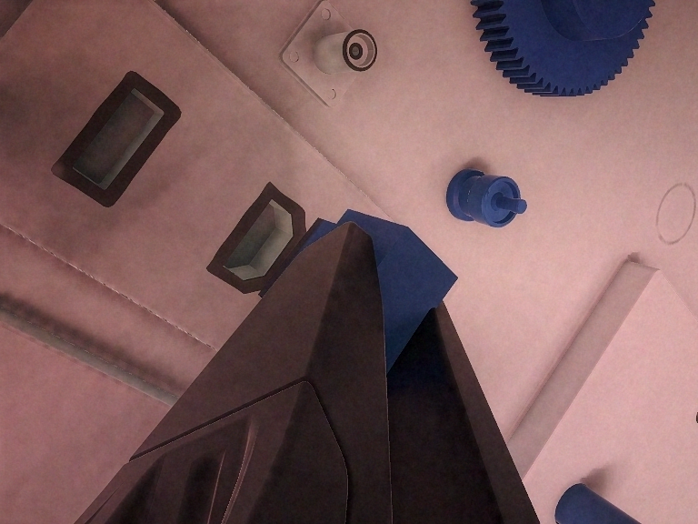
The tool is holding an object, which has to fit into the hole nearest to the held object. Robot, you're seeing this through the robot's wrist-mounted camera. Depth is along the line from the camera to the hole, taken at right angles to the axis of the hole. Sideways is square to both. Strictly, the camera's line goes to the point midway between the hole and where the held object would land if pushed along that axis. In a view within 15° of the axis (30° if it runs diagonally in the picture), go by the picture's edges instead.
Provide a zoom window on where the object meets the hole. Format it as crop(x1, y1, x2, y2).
crop(70, 80, 440, 450)
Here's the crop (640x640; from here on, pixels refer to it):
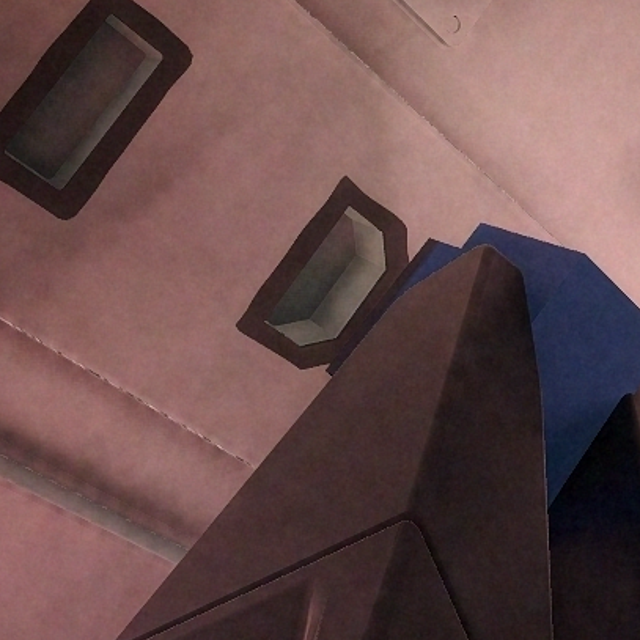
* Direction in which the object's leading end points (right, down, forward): [-0.49, -0.21, 0.85]
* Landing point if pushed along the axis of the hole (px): [296, 263]
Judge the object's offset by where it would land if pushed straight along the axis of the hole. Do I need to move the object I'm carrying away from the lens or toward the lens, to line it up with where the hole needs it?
I need to move it away from the lens.
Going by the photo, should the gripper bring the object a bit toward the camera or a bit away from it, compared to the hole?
A bit away from the camera, 6.1 mm.
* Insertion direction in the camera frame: [-0.48, -0.23, 0.85]
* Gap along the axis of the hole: 33.1 mm
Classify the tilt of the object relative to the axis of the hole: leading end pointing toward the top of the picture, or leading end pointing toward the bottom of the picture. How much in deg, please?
Down, 1°
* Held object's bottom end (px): [405, 326]
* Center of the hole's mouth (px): [335, 284]
